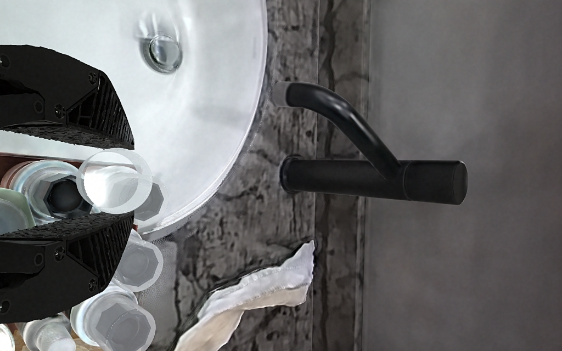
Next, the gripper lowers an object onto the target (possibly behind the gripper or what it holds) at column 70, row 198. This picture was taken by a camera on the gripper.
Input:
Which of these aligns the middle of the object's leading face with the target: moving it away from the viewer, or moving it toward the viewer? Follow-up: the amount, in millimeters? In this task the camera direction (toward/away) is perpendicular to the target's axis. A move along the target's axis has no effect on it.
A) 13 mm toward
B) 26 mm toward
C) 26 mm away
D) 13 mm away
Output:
A
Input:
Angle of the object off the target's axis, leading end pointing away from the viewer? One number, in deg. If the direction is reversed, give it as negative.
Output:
12.1
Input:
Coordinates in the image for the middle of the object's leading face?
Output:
(108, 180)
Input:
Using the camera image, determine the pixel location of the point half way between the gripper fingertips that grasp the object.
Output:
(126, 180)
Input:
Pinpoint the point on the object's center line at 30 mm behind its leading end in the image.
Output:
(116, 180)
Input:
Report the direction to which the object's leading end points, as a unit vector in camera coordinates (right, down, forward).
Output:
[-0.54, 0.00, 0.84]
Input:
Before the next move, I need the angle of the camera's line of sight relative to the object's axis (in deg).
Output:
7.0°
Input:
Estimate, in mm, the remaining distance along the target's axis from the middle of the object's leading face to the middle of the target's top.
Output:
11 mm
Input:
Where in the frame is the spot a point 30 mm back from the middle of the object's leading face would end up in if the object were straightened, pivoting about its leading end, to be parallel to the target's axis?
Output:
(130, 182)
